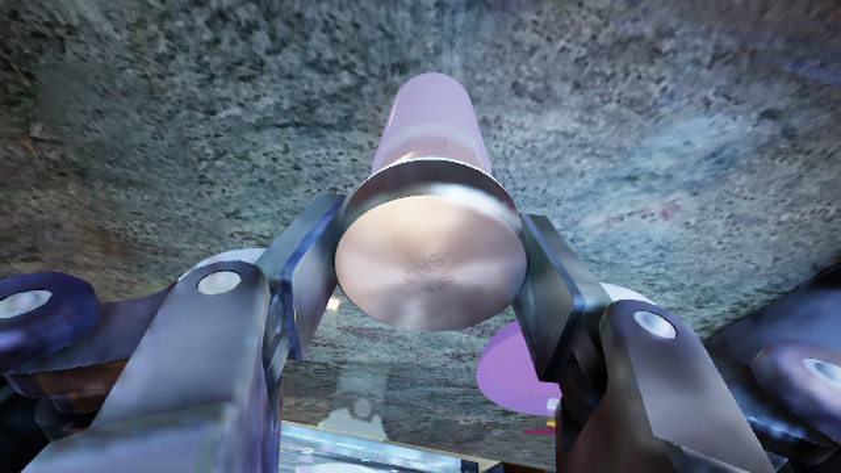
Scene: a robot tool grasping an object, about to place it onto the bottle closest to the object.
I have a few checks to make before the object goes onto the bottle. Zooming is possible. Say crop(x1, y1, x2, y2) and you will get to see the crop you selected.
crop(300, 70, 580, 350)
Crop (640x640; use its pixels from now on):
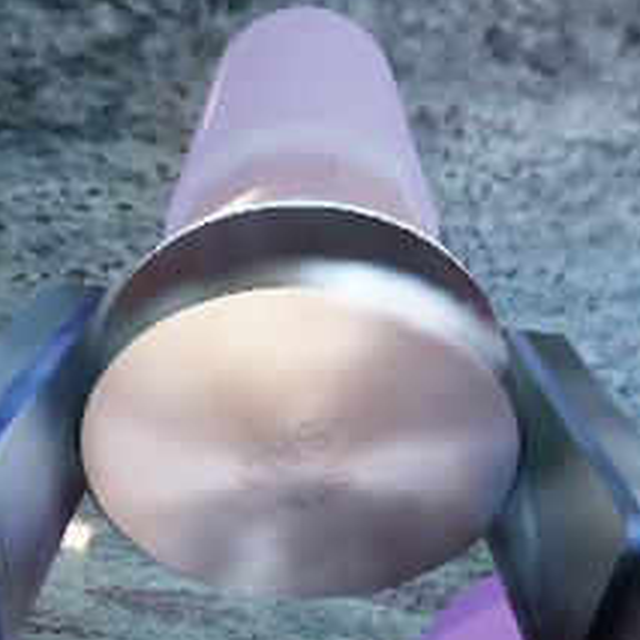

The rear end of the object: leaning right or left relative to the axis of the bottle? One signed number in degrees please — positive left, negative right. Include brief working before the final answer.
Leading end at [298, 383]
10 mm back along its center line: [297, 445]
If it were straight, that would be at [297, 445]
The difference has a component of 0.1 px right
At about 9.79 px/mm, that's 0.1 / 9.79 = 0.0 mm
Its rear end leans asin(0.0 / 10) = 0° that way
So: 0

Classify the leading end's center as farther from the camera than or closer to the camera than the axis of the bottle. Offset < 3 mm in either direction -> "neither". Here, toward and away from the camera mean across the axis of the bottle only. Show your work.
Leading end at [298, 383], bottle at [299, 312]
Gap along the axis ≈ 21.4 mm
Pushed straight on, it lands at [300, 284]
Its miss has a component of 28.3 px closer to the camera
Scale that way ≈ 6.15 px/mm
Offset = 28.3 / 6.15 = 4.6 mm
So: Closer

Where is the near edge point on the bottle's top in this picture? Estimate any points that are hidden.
[301, 181]

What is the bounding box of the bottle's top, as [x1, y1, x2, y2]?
[163, 184, 438, 414]

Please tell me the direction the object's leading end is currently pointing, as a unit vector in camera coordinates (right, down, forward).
[0.03, -0.63, 0.78]

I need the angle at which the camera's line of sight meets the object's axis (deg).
39

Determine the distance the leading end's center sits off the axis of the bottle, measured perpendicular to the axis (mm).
4.6
